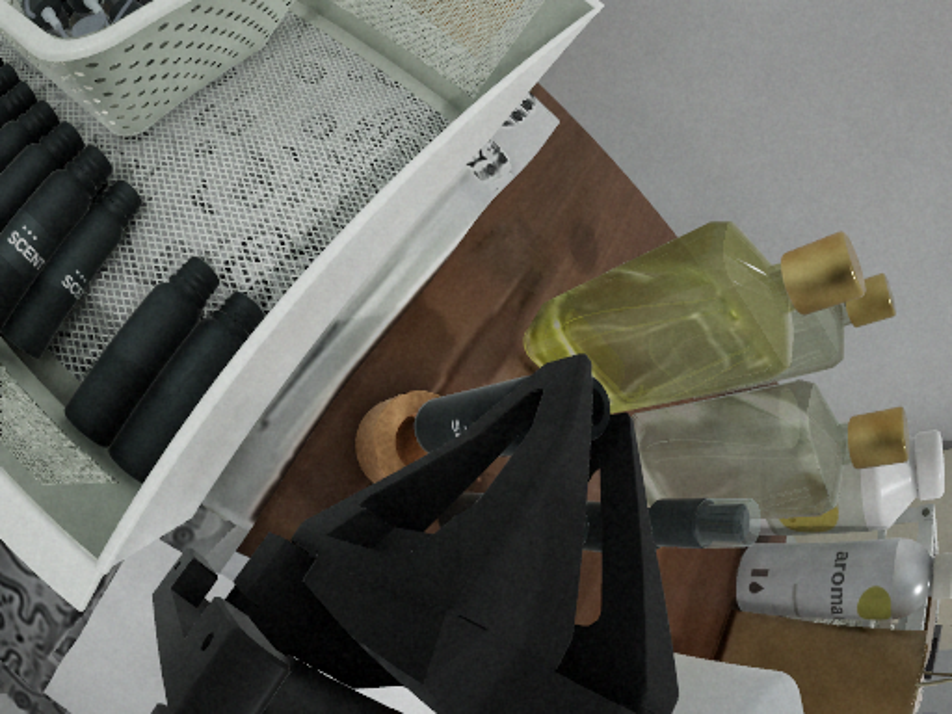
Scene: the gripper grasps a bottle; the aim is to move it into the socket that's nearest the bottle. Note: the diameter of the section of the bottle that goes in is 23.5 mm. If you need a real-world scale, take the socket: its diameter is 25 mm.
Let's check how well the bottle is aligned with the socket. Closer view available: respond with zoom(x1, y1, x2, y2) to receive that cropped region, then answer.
zoom(320, 350, 510, 540)
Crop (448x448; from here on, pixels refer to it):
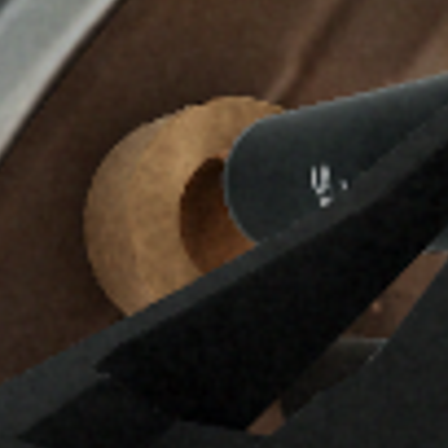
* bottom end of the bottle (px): (282, 184)
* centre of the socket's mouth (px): (244, 219)
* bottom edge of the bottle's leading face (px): (293, 253)
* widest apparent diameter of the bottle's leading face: 139 px
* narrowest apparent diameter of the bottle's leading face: 121 px
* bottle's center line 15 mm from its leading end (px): (328, 179)
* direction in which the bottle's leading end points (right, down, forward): [-0.55, 0.19, 0.82]
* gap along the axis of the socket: 10 mm
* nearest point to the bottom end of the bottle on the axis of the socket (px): (271, 215)
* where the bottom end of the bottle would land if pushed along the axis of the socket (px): (255, 190)
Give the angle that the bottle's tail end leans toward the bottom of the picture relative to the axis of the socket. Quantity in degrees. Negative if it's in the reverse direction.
2.0
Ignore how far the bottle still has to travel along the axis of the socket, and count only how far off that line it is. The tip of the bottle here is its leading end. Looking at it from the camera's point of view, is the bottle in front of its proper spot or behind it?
behind
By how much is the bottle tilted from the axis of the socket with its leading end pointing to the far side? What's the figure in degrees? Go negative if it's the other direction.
-1.6
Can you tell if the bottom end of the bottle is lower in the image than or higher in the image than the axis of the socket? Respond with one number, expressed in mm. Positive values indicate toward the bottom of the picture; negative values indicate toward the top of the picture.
-5
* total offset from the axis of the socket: 6 mm
